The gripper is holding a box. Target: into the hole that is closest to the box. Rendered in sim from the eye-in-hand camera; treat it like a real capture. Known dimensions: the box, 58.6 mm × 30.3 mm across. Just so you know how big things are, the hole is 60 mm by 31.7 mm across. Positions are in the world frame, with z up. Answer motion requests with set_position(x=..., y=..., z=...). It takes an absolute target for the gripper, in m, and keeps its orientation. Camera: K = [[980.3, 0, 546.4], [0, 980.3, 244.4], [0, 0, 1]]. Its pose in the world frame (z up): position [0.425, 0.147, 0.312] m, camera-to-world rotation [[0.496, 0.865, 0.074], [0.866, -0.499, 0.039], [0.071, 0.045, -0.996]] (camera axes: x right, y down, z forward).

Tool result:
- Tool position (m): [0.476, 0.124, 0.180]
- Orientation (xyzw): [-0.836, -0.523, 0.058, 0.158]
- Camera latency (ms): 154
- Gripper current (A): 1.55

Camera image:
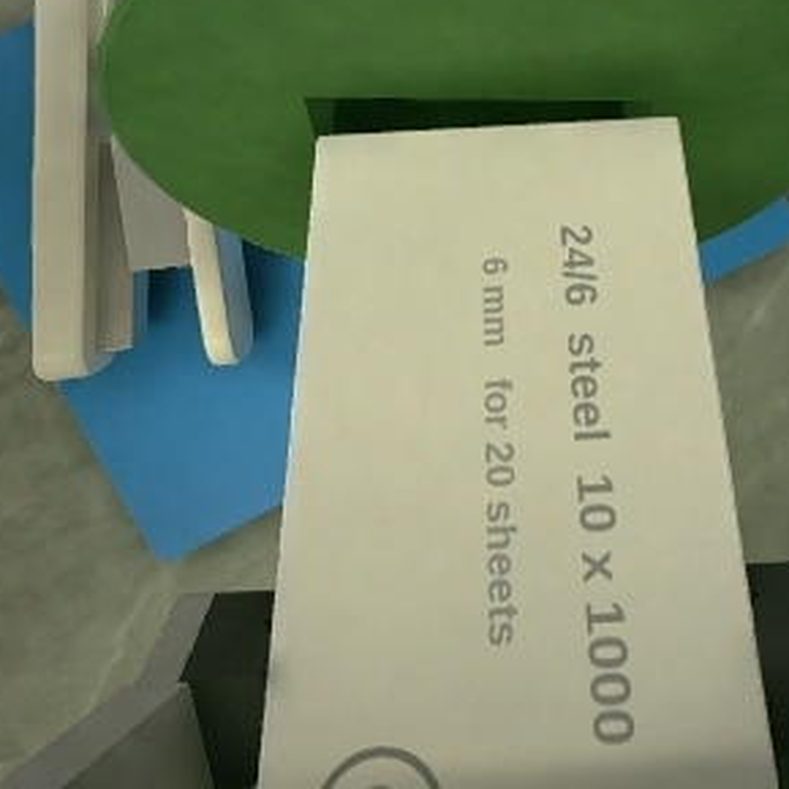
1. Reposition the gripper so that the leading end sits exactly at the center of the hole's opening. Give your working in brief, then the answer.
Now at [0.476, 0.124, 0.180]
Move by [-0.007, 0.000, -0.011]
x: 0.476 - 0.007 = 0.469
y: 0.124 + 0.000 = 0.124
z: 0.180 - 0.011 = 0.169
Answer: set_position(x=0.469, y=0.124, z=0.169)
